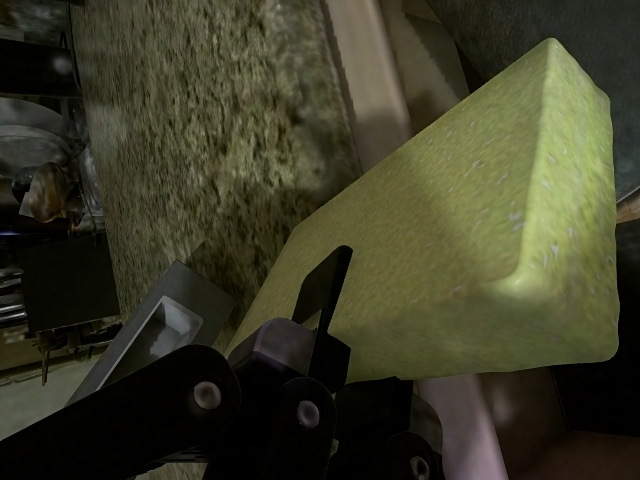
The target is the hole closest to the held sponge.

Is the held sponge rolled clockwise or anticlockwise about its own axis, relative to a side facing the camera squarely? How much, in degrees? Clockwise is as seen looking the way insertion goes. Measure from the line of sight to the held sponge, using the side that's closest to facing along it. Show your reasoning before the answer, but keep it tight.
Across its leading end, its midline runs from [258, 290] to [302, 321]
Square to the camera, that would run from [269, 280] to [292, 332]
So it's rolled about 35° anticlockwise
=> 35° anticlockwise

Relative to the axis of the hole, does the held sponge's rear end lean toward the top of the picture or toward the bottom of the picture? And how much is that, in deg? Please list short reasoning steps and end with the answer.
Leading end at [280, 306]
50 mm back along its center line: [357, 270]
If it were straight, that would be at [358, 271]
The difference has a component of 1.7 px toward the top of the picture
At about 3.38 px/mm, that's 1.7 / 3.38 = 0.5 mm
Its rear end leans asin(0.5 / 50) = 1° that way, so its leading end points toward the bottom of the picture
=> 1° up

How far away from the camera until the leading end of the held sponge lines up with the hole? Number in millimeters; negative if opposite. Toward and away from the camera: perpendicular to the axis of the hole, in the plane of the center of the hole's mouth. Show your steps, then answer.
Leading end at [280, 306], hole at [145, 367]
Gap along the axis ≈ 102.1 mm
Pushed straight in, it lands at [199, 342]
Its miss has a component of 60.3 px further from the camera
Scale that way ≈ 1.89 px/mm
Offset = 60.3 / 1.89 = 31.9 mm
=> -31.9

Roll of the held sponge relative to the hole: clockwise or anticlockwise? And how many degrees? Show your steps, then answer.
Across its leading end, its midline runs from [258, 290] to [302, 321]
Matched to the hole, that would run from [258, 290] to [302, 321]
So it's rolled about 0°
=> 0°

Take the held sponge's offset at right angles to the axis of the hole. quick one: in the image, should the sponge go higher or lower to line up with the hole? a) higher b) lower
b
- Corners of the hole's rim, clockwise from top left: [162, 299], [200, 323], [124, 447], [76, 422]
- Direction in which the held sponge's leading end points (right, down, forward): [-0.53, 0.34, 0.78]
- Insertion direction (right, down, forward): [-0.53, 0.33, 0.78]
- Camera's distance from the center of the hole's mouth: 25.2 cm
